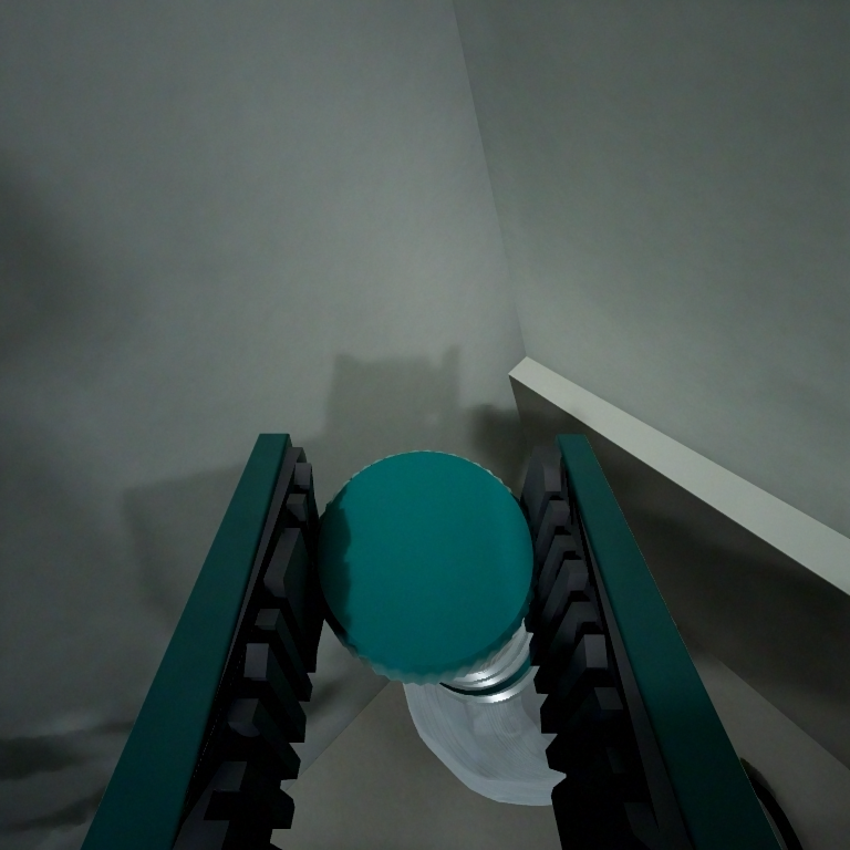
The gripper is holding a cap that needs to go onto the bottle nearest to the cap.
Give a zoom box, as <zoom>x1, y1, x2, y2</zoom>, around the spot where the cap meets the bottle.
<zoom>280, 420, 640, 780</zoom>
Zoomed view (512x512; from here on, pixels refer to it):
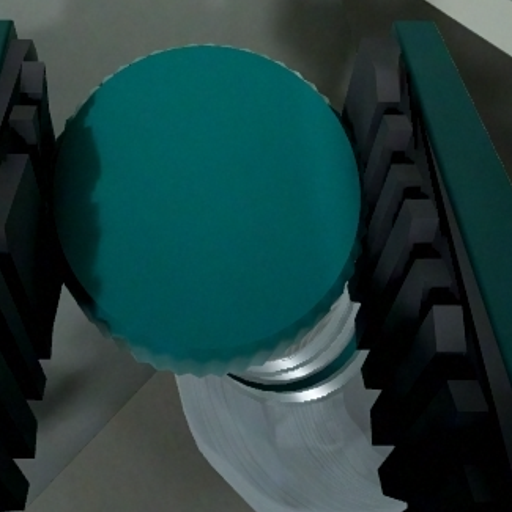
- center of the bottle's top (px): (256, 263)
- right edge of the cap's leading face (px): (348, 213)
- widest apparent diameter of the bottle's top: 210 px
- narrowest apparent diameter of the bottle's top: 193 px
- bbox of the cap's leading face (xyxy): [59, 84, 348, 378]
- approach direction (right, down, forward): [0.31, 0.53, 0.79]
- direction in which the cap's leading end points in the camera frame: [-0.02, 0.55, 0.84]
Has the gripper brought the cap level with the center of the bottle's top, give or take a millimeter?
no
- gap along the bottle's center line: 25 mm
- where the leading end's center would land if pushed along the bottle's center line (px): (259, 263)
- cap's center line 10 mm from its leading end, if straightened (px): (173, 185)
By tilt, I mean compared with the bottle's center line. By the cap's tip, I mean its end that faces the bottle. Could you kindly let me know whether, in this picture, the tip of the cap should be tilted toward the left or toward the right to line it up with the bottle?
The tip should be tilted toward the right.
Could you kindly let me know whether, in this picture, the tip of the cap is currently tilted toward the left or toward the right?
The tip is tilted toward the left.
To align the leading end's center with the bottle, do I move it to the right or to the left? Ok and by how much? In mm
0 mm
